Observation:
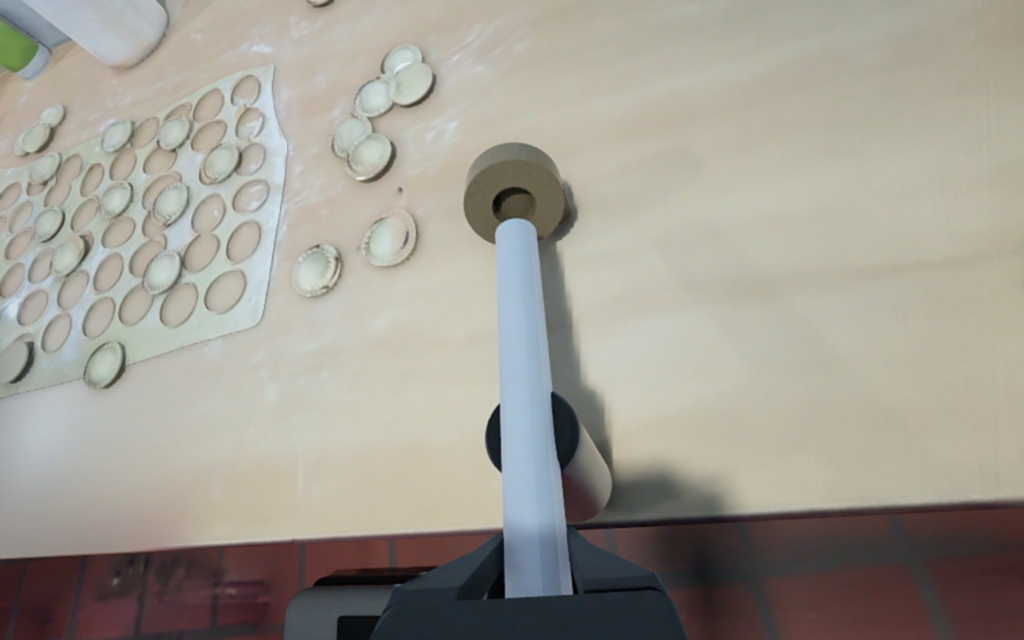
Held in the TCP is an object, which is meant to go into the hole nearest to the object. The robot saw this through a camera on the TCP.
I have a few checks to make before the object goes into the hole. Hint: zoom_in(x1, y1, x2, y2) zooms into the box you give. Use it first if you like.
zoom_in(390, 90, 620, 320)
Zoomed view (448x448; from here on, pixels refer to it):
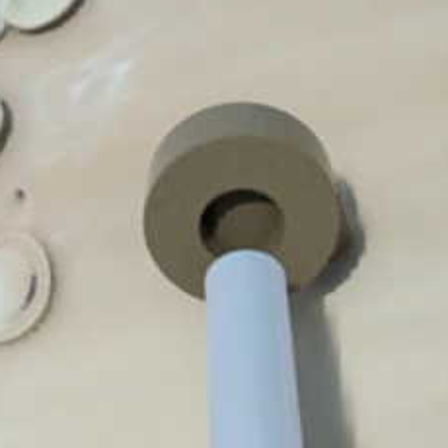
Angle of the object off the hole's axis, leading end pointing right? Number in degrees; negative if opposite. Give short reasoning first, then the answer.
Leading end at [245, 279]
50 mm back along its center line: [253, 409]
If it were straight, that would be at [251, 389]
The difference has a component of 1.8 px right
At about 3.74 px/mm, that's 1.8 / 3.74 = 0.5 mm
Its rear end leans asin(0.5 / 50) = 1° that way, so its leading end points left
Answer: -1
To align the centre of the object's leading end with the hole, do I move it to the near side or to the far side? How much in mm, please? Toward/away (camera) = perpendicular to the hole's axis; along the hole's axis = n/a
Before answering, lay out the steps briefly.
Leading end at [245, 279], hole at [242, 228]
Gap along the axis ≈ 33.4 mm
Pushed straight in, it lands at [242, 220]
Its miss has a component of 7.6 px to the near side
Scale that way ≈ 2.66 px/mm
Offset = 7.6 / 2.66 = 2.9 mm
Answer: 2.9 mm to the far side
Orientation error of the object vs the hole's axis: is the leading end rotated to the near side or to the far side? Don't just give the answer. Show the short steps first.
If it were straight, the object would be seen about 35° from end-on
It's seen about 44° from end-on
Its rear end leans 44 - 35 = 9° to the far side, so its leading end points to the near side
Answer: Near side
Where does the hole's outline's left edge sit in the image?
[198, 230]
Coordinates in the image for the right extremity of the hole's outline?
[285, 225]
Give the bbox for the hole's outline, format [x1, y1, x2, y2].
[198, 189, 285, 264]
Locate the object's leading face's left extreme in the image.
[205, 282]
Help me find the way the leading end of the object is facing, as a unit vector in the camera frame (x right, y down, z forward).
[-0.04, -0.81, 0.58]
